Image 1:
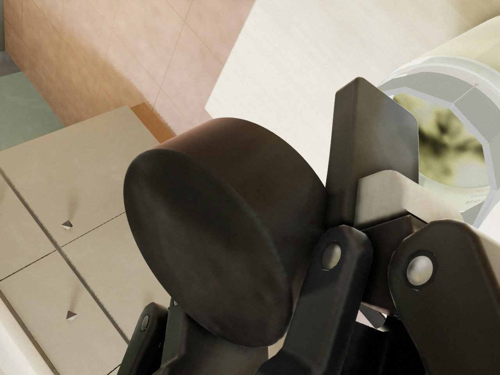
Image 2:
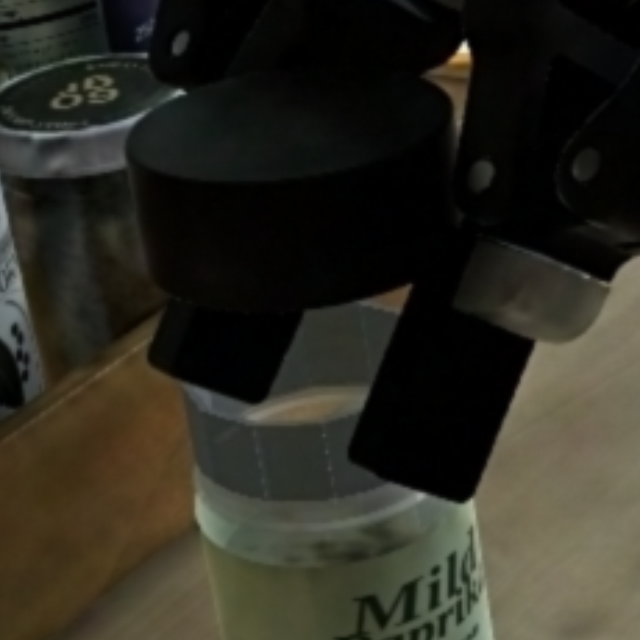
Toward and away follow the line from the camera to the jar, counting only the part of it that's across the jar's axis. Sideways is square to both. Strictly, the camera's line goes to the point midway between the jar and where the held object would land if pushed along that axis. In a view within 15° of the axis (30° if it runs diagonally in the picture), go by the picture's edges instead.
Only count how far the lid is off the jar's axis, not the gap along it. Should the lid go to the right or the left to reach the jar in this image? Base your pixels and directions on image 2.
The left
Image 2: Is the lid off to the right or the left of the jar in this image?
The right
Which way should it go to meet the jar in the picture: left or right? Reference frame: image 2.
Left
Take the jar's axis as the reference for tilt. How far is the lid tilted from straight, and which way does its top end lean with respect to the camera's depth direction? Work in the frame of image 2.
2.0 degrees, top end away from the camera
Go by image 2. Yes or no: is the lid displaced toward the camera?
Yes
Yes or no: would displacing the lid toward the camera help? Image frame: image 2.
No
